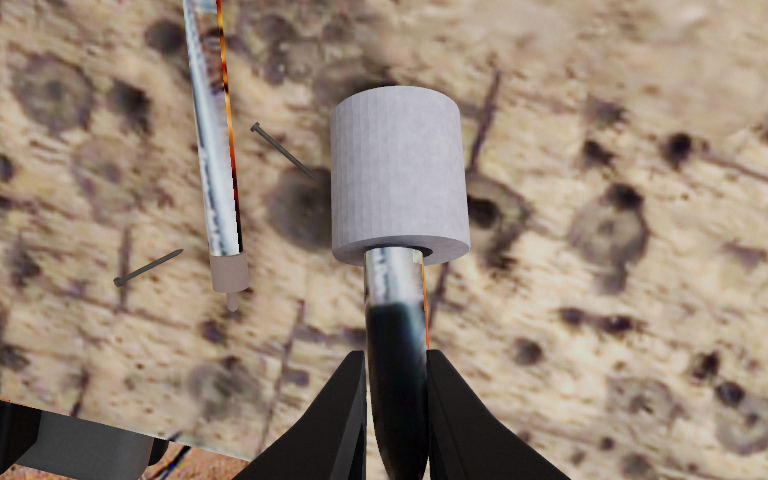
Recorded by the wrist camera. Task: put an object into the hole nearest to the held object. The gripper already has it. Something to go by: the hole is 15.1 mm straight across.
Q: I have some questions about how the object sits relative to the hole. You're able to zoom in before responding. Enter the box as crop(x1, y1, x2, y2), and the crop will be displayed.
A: crop(240, 160, 550, 470)
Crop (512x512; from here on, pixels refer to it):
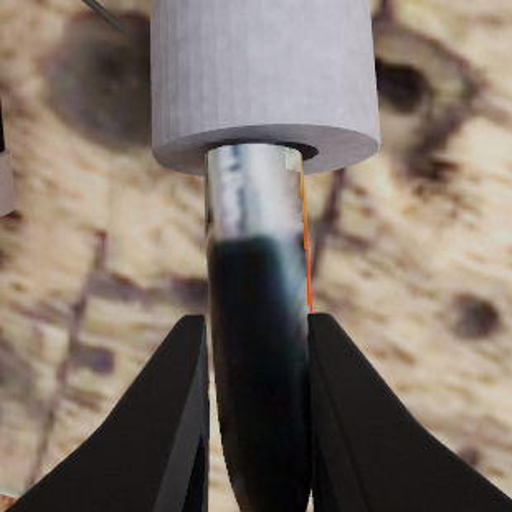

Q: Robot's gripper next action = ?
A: Shift the object 1.8 mm to the right and 4.9 mm away from the viewer. Then push it straight in.

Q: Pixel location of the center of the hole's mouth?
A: (266, 154)

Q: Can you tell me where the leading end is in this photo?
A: (253, 153)

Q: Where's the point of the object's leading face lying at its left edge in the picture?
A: (204, 155)

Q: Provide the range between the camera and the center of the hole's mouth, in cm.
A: 12.7 cm

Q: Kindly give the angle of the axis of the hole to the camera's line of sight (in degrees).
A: 76°

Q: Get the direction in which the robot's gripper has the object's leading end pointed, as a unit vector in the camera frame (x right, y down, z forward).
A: [-0.03, -0.97, 0.25]

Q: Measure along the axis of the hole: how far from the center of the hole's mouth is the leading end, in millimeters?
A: 1.0 mm

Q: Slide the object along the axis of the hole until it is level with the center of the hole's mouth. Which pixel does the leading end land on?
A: (252, 146)

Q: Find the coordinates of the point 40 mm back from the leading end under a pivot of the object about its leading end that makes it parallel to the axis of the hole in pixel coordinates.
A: (266, 463)

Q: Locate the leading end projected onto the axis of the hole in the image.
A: (266, 161)
